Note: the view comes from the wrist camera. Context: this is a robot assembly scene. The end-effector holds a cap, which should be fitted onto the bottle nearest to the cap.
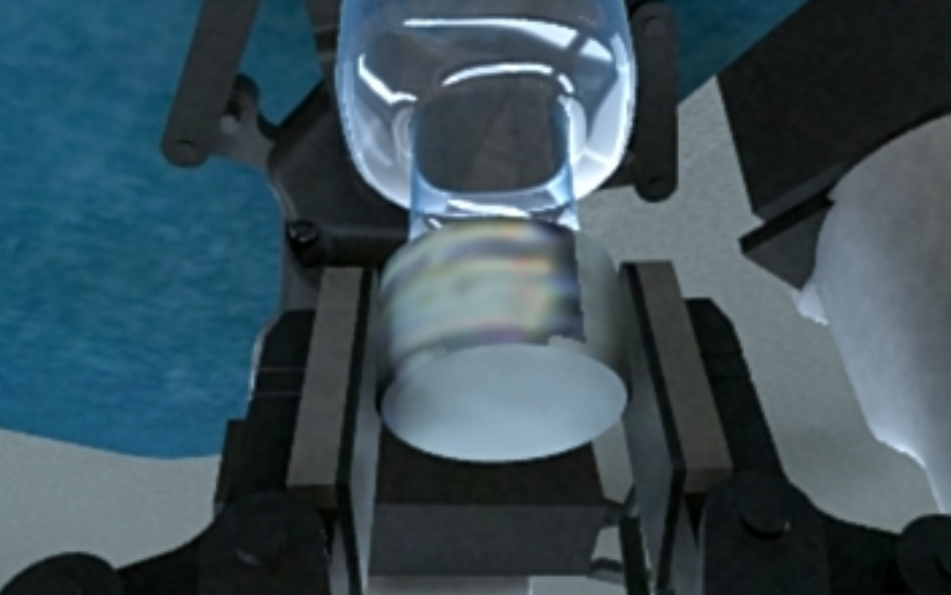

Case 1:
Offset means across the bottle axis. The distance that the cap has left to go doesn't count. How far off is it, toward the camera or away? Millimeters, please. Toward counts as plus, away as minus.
+3 mm
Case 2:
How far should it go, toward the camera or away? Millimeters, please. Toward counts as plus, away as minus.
-3 mm
